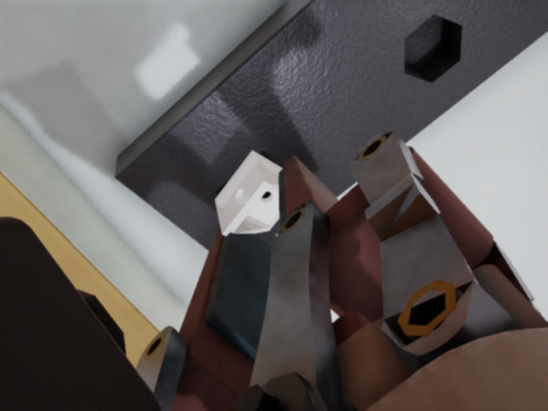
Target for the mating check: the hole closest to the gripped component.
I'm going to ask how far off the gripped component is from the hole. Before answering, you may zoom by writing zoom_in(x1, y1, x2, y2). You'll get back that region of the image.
zoom_in(160, 80, 350, 270)
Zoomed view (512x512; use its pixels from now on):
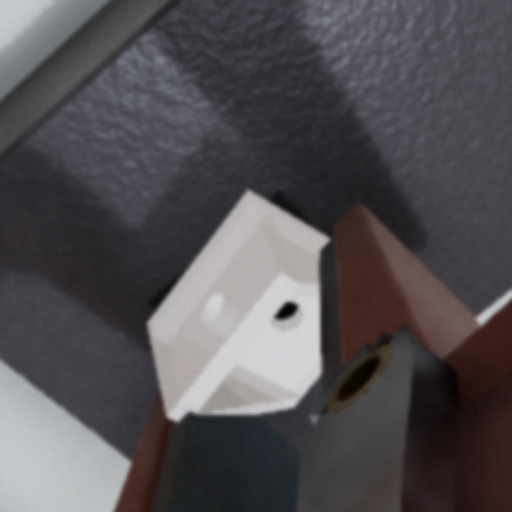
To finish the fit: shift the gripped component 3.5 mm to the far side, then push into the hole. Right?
No. Twist the gripped component 13 deg clockwise, as seen from its back end. Then make that move, and push it straight in.
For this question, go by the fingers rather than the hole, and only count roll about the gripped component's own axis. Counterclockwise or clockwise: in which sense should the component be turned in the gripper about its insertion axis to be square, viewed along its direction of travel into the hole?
Clockwise
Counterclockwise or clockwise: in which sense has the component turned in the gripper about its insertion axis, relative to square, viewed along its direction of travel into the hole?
Counterclockwise
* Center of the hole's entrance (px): [270, 302]
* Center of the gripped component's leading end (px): [269, 298]
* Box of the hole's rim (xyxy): [146, 189, 389, 404]
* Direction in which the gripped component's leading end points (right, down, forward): [-0.21, -0.53, 0.82]
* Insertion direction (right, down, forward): [-0.21, -0.53, 0.82]
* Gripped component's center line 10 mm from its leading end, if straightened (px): [285, 341]
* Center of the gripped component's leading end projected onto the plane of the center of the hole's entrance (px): [263, 280]
